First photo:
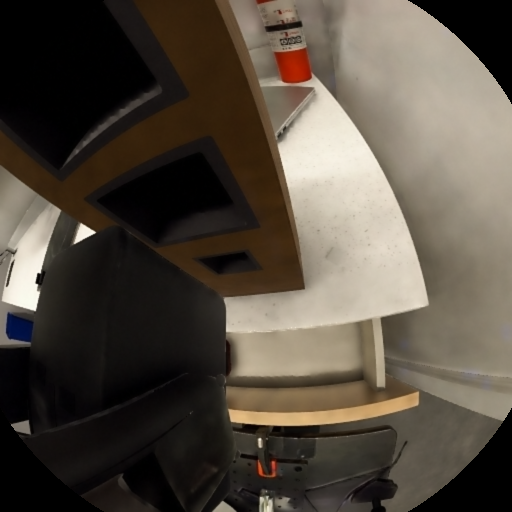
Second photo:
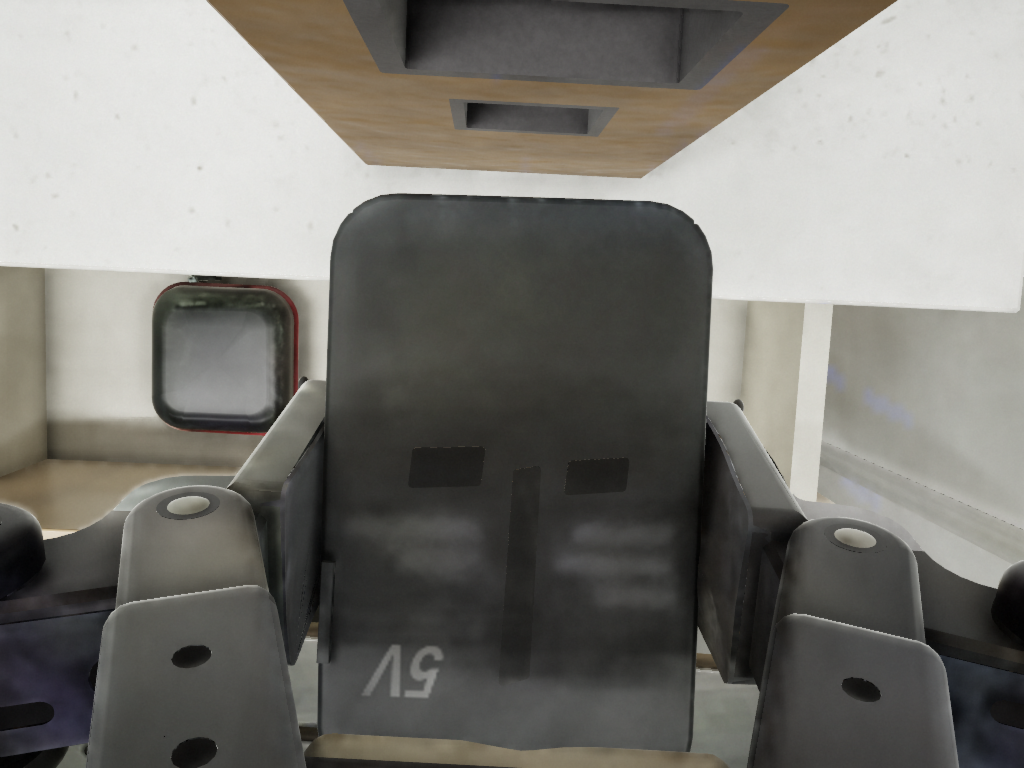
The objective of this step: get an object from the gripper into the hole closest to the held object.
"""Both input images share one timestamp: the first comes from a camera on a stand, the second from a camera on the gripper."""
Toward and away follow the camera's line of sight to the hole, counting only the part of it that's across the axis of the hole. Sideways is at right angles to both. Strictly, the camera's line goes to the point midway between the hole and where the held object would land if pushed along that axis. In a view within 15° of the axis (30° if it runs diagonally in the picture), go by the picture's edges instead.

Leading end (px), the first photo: [131, 271]
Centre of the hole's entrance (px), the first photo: [170, 211]
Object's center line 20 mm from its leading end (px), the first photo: [120, 338]
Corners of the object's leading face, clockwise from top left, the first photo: [54, 252], [122, 217], [217, 287], [136, 295]
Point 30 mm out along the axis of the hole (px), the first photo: [158, 288]
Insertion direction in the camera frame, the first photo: [-0.04, -0.92, 0.39]
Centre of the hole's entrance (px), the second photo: [550, 44]
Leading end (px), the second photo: [524, 218]
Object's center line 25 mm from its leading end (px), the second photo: [517, 389]
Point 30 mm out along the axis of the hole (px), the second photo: [541, 240]
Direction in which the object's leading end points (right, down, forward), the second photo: [0.04, -1.00, -0.03]
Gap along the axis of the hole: 27.5 mm
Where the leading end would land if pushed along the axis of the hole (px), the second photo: [533, 23]
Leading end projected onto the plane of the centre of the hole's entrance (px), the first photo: [148, 198]
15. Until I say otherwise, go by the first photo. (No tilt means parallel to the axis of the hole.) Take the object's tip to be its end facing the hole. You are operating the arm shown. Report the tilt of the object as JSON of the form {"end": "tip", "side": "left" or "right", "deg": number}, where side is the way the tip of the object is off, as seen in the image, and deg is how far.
{"end": "tip", "side": "right", "deg": 3}
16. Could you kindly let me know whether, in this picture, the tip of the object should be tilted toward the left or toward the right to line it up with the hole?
The tip should be tilted toward the left.
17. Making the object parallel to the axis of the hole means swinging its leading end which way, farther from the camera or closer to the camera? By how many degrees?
3 degrees closer
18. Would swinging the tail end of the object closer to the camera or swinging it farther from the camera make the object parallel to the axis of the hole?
Farther
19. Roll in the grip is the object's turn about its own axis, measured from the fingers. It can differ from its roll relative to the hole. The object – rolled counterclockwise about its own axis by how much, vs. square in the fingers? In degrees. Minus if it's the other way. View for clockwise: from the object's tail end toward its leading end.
0
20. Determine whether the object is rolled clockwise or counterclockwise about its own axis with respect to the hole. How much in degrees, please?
1 degree counterclockwise
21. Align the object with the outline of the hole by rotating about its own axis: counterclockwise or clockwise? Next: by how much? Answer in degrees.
1 degree clockwise
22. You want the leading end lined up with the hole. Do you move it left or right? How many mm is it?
9.7 mm right
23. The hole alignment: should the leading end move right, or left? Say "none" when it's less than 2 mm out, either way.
Right
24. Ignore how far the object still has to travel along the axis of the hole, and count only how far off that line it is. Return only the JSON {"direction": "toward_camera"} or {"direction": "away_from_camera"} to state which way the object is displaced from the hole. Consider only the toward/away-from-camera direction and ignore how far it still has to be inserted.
{"direction": "toward_camera"}
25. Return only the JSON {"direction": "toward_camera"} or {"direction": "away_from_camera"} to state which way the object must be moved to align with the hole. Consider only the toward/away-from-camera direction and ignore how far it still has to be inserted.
{"direction": "away_from_camera"}
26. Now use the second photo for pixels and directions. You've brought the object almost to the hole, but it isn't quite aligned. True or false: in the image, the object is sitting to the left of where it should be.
True
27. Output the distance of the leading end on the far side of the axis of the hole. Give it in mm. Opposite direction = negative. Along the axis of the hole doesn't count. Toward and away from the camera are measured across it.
-10.4
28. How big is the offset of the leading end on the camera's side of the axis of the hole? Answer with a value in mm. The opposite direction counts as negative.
10.4
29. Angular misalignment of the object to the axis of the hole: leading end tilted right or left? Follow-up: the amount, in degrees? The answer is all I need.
0 degrees
